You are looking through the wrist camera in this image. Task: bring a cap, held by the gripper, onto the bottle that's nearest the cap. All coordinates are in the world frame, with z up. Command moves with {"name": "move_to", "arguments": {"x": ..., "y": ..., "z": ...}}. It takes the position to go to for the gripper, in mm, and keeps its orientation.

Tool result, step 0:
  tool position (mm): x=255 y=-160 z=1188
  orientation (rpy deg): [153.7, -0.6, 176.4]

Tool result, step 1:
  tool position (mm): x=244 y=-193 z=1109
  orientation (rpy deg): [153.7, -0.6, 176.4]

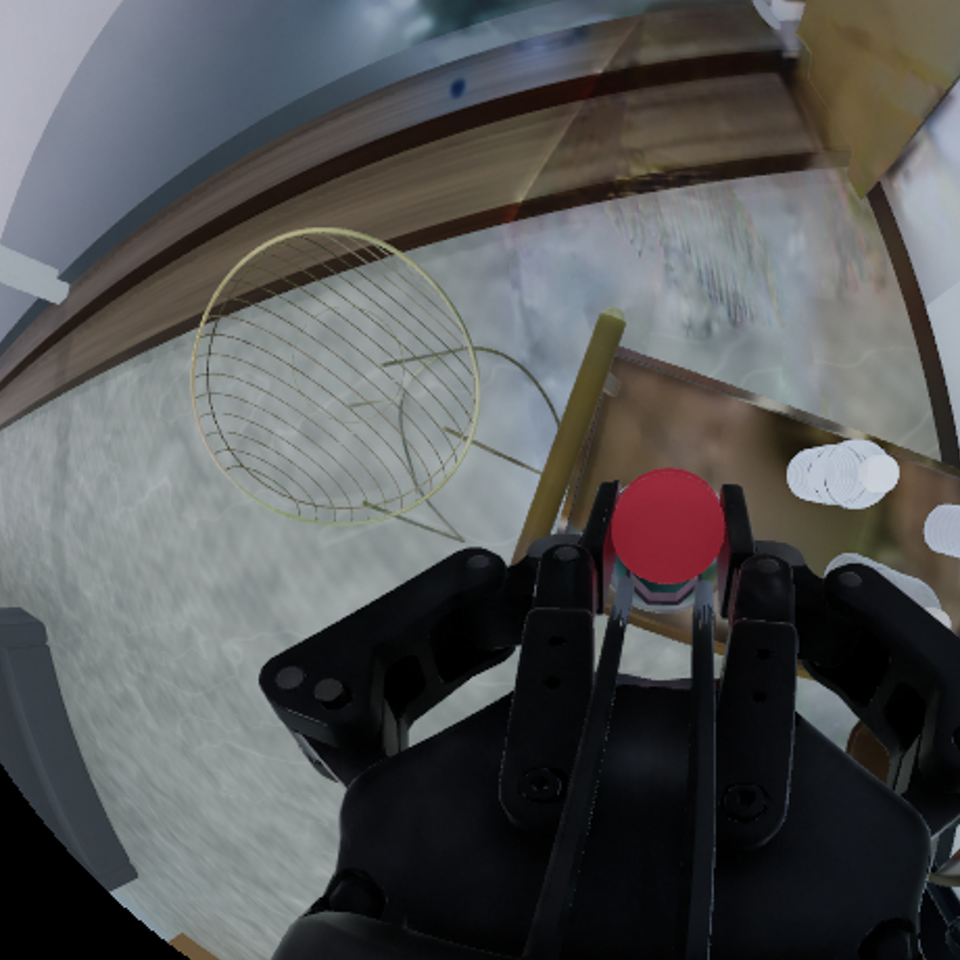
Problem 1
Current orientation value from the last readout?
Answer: [153.7, -0.6, 176.4]
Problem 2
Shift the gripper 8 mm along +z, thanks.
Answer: {"name": "move_to", "arguments": {"x": 244, "y": -193, "z": 1117}}
